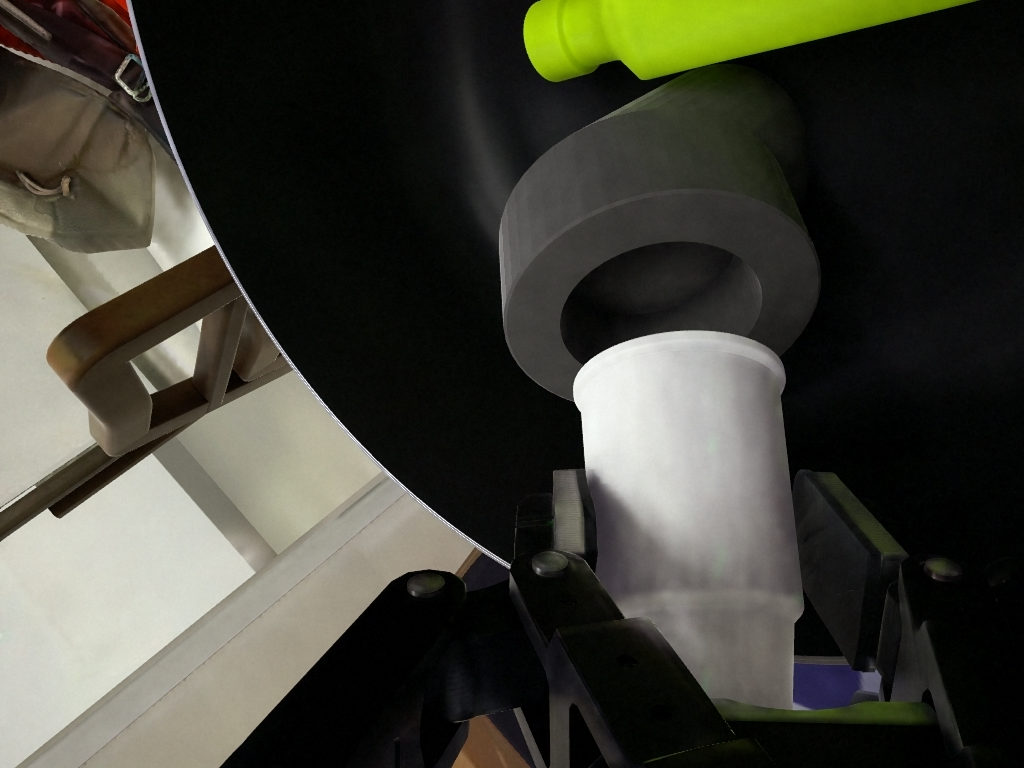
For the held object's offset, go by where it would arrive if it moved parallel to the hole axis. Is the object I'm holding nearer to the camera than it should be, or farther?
It's nearer than it should be.
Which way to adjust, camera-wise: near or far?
Far.
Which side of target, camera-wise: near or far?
Near.
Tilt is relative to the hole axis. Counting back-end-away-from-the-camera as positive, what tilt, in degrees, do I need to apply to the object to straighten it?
-9 degrees
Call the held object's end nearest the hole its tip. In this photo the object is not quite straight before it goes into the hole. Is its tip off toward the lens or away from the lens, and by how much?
Toward the lens, 9°
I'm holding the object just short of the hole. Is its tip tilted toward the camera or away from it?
Toward the camera.
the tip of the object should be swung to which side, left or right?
left
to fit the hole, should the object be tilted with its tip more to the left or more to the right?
left
